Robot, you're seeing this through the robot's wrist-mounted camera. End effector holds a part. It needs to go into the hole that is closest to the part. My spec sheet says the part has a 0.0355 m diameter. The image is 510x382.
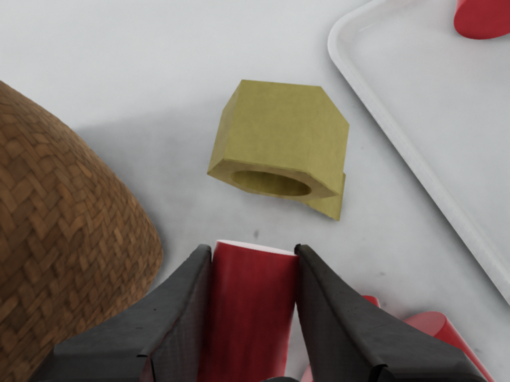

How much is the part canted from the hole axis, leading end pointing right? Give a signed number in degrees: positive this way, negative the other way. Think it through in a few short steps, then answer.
Leading end at [259, 247]
30 mm back along its center line: [245, 323]
If it were straight, that would be at [244, 324]
The difference has a component of 1.6 px right
At about 2.55 px/mm, that's 1.6 / 2.55 = 0.6 mm
Its rear end leans asin(0.6 / 30) = 1° that way, so its leading end points left
=> -1
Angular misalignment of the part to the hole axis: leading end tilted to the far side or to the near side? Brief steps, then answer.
If it were straight, the part would be seen about 89° from end-on
It's seen about 93° from end-on
Its rear end leans 93 - 89 = 4° to the far side, so its leading end points to the near side
=> near side
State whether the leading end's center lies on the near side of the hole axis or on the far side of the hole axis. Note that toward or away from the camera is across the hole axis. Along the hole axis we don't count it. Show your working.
Leading end at [259, 247], hole at [270, 184]
Gap along the axis ≈ 28.6 mm
Pushed straight in, it lands at [271, 181]
Its miss has a component of 3.8 px to the near side
Scale that way ≈ 0.55 px/mm
Offset = 3.8 / 0.55 = 6.9 mm
=> near side
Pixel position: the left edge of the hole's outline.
[229, 177]
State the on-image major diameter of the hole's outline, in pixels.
83
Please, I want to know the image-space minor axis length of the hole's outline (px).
20
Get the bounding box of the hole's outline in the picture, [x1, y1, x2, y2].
[229, 170, 311, 196]
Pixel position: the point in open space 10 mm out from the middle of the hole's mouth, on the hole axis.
[266, 205]
